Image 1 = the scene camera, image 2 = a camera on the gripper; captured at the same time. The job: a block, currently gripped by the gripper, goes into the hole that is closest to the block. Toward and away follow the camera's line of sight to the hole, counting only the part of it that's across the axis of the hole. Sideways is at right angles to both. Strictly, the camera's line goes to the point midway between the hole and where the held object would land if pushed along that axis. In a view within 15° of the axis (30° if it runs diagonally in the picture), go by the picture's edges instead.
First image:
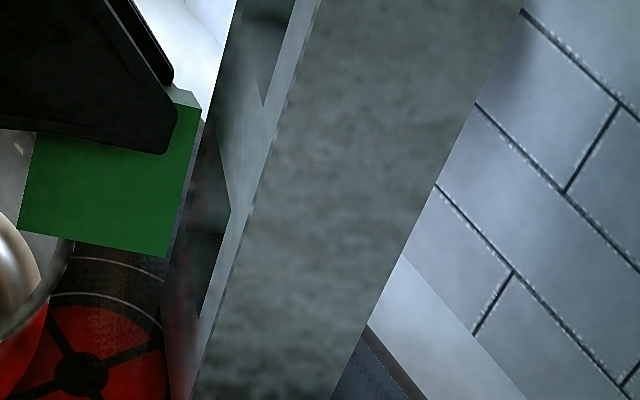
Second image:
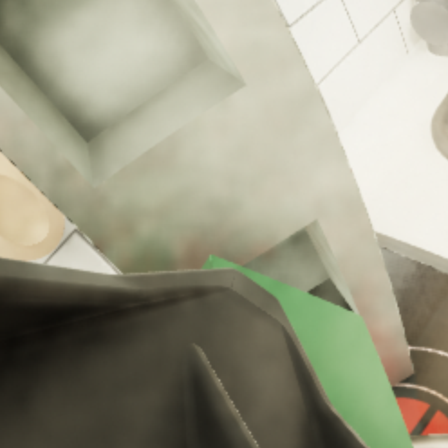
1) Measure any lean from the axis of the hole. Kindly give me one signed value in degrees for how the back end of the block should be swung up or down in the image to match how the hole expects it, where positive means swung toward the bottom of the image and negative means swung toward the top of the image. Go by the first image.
+10°
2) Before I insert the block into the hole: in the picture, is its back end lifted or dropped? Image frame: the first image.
Lifted
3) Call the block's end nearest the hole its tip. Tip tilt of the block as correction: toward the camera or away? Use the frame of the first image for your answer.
As correction, the tip should be tilted 3° away from the camera.
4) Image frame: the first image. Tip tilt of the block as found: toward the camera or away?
As found, the tip is tilted 3° toward the camera.
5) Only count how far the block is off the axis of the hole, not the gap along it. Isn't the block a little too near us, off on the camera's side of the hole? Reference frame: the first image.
Yes
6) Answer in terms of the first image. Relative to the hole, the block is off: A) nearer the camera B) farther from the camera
A
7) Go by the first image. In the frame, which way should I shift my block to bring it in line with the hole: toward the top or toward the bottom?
bottom
